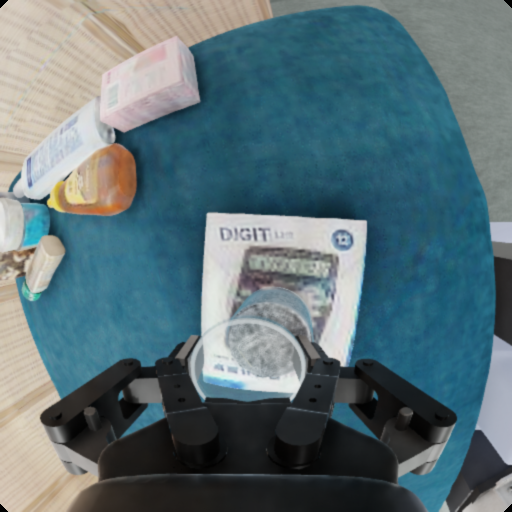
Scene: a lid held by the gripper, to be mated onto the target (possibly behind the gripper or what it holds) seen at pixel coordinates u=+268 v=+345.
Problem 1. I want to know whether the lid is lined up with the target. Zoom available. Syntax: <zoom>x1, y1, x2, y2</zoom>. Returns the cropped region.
<zoom>130, 190, 360, 420</zoom>
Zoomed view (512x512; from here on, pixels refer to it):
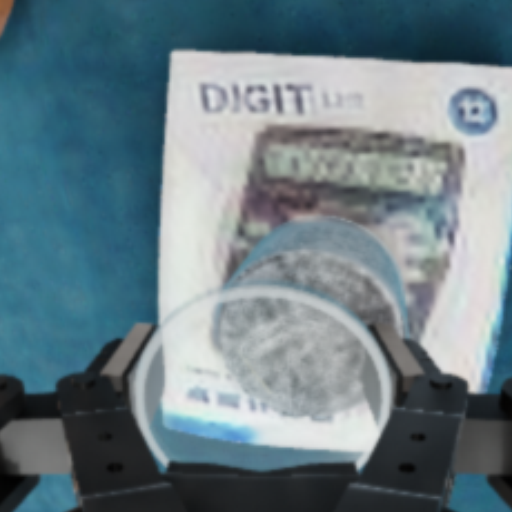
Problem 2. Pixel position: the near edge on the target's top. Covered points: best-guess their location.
[337, 253]
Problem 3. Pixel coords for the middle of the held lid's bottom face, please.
[262, 395]
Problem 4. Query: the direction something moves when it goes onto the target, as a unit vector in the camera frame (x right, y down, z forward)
[0.17, -0.11, 0.98]
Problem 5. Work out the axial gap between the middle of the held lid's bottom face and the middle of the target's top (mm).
28.8
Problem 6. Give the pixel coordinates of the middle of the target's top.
[307, 345]
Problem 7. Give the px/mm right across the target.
3.5
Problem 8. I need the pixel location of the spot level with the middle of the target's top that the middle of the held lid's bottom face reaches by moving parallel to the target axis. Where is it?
[283, 343]
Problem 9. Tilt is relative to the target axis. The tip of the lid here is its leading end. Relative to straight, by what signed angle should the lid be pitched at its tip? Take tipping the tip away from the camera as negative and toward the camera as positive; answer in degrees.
+8°
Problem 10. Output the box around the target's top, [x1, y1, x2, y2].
[209, 249, 409, 426]
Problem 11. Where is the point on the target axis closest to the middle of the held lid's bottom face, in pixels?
[291, 398]
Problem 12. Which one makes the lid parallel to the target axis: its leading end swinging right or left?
Right
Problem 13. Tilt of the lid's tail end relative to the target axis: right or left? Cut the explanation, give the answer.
Right
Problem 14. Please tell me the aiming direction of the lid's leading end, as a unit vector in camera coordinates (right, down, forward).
[-0.02, -0.02, 1.00]
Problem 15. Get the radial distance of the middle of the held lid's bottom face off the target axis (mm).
7.0
